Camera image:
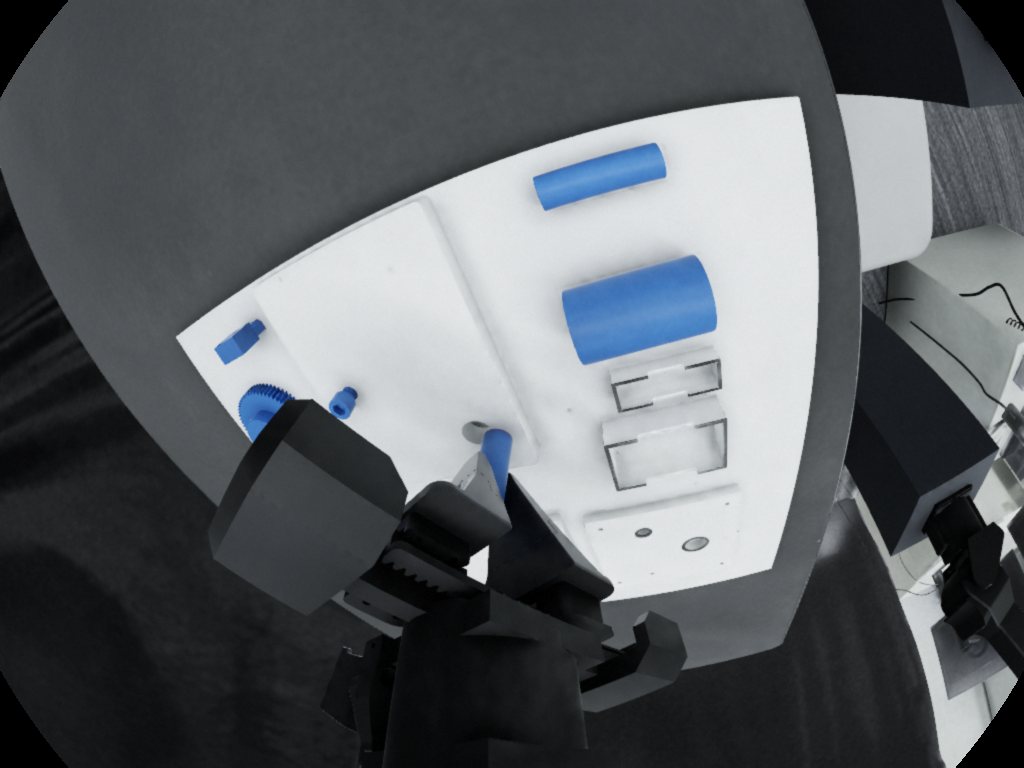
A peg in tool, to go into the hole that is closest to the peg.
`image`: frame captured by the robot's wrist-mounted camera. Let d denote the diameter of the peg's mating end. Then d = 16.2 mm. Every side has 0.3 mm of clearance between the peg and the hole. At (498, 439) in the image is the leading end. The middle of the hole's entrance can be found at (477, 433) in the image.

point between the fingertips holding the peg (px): (493, 468)
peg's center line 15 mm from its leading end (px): (493, 459)
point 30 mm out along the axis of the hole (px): (466, 475)
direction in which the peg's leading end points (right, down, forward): [0.11, -0.58, 0.81]
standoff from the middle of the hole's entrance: 2 mm
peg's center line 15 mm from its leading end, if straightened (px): (494, 459)

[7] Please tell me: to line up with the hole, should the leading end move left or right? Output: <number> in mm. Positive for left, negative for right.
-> +11

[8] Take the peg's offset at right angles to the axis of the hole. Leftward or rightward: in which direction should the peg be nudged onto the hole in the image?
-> Leftward
